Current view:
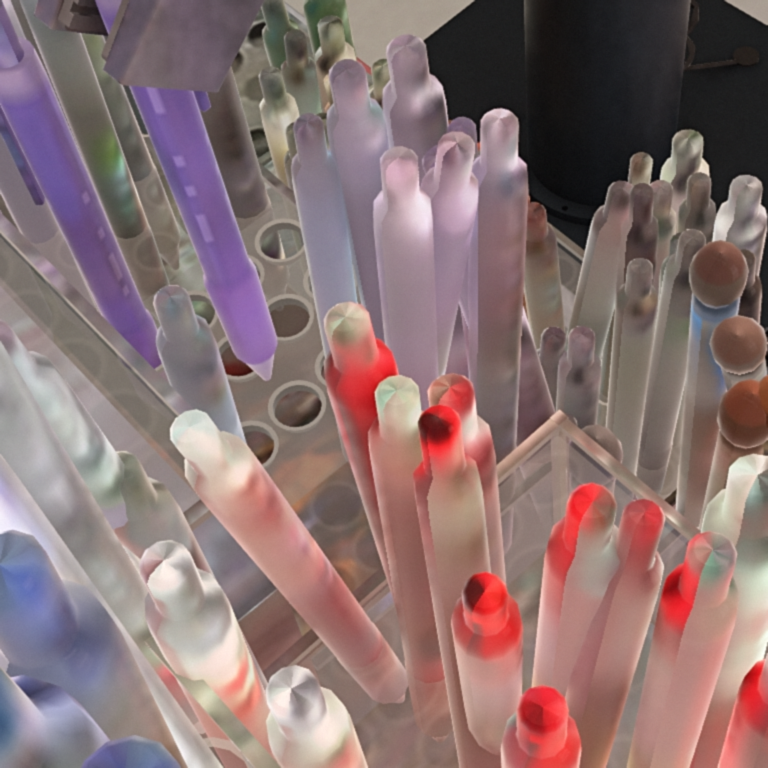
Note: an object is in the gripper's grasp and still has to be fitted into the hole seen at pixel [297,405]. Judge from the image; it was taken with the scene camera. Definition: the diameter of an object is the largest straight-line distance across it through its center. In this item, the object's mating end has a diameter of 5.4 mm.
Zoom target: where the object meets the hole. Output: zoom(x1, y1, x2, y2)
zoom(160, 280, 350, 470)
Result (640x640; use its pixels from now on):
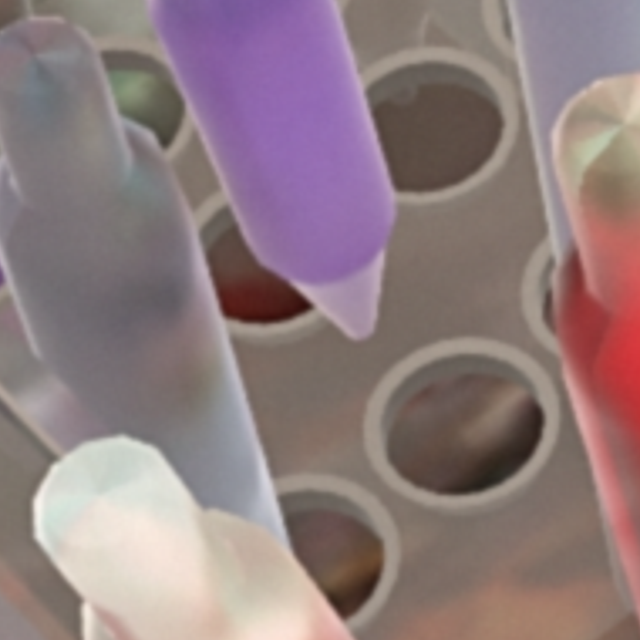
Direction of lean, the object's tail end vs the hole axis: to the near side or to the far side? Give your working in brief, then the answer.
If it were straight, the object would be seen about 34° from end-on
It's seen about 32° from end-on
Its tail end leans 34 - 32 = 2° to the near side, so its lower end points to the far side
Answer: near side
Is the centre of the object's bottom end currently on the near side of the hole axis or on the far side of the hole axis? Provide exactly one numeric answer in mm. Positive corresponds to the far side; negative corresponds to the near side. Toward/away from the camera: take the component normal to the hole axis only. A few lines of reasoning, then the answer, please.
Lower end at [363, 334], hole at [461, 422]
Gap along the axis ≈ 1.4 mm
Pushed straight in, it lands at [366, 345]
Its miss has a component of 100.8 px to the far side
Scale that way ≈ 12.03 px/mm
Offset = 100.8 / 12.03 = 8.4 mm
Answer: 8.4
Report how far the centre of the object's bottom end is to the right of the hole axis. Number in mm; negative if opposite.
-4.8
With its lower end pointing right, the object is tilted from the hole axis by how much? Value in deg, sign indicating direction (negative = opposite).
2
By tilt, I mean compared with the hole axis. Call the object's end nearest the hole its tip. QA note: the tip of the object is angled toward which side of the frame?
Right
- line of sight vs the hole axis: 32°
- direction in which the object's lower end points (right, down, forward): [0.11, 0.49, 0.86]
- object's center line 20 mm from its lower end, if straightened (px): [313, 174]
